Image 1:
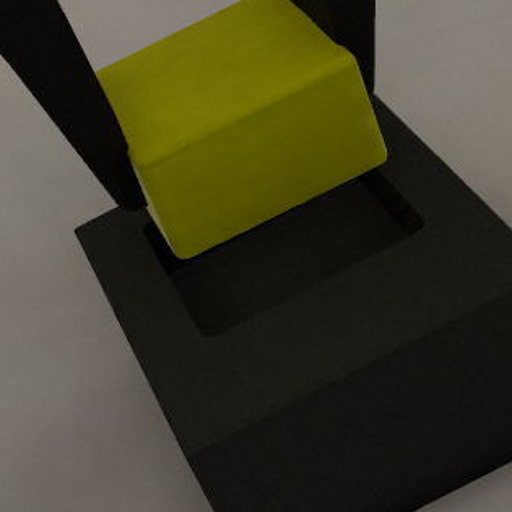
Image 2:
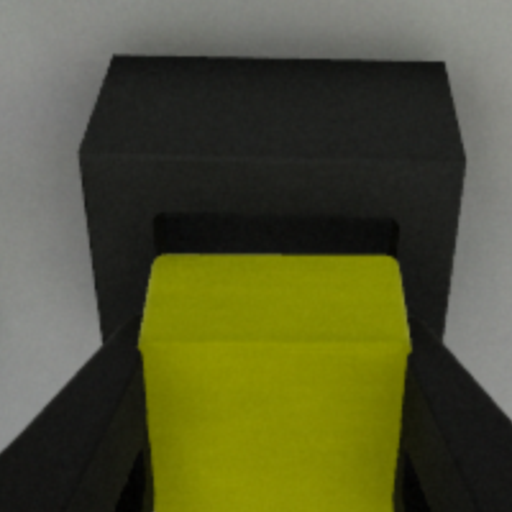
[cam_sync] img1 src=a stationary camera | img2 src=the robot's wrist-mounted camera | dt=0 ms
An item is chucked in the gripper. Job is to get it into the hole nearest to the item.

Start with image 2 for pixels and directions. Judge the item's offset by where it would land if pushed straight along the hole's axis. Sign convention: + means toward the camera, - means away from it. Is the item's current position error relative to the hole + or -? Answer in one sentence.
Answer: The error is +.
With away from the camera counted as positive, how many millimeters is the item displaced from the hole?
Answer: -2.2 mm
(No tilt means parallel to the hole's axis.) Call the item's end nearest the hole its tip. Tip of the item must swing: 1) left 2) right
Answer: 2
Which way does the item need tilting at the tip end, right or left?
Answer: Right
